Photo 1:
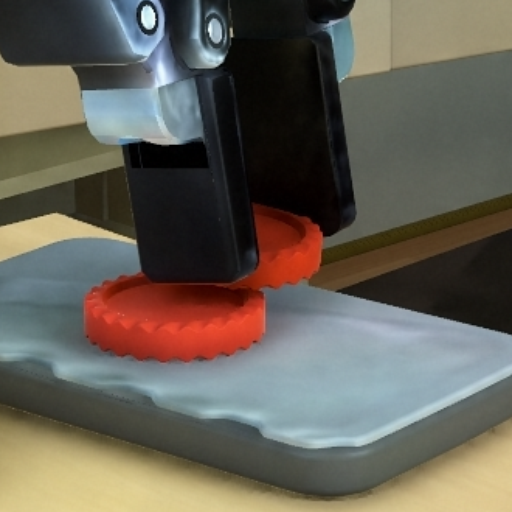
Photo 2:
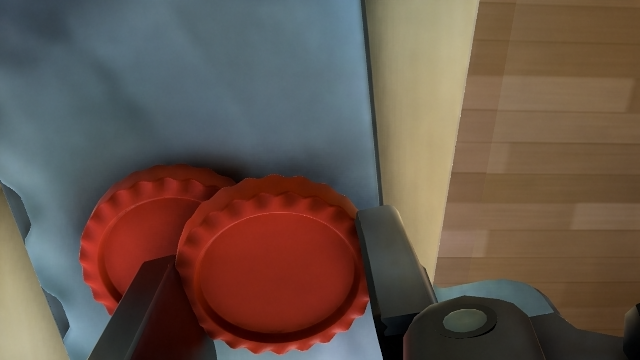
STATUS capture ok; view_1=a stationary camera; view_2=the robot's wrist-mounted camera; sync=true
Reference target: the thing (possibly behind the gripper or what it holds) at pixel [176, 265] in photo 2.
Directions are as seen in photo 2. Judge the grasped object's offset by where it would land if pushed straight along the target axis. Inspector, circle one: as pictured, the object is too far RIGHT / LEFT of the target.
Right
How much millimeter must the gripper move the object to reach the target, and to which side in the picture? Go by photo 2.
16.2 mm to the left
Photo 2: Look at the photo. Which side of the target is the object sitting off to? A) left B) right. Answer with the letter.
B
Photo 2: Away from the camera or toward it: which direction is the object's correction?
Away from the camera.
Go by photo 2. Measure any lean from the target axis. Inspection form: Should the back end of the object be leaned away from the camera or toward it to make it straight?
The back end should be leaned 4.0° toward the camera.
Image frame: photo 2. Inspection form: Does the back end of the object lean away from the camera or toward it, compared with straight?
The back end leans 4.0° away from the camera.
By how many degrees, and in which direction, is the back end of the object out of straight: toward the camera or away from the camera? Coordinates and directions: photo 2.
4.0°, away from the camera
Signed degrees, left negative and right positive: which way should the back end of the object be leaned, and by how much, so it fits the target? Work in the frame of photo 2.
-2.0°
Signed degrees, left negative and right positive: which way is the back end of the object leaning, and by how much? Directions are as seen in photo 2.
+2.0°
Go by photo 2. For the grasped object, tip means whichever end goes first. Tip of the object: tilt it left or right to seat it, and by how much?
Right by 2.0°
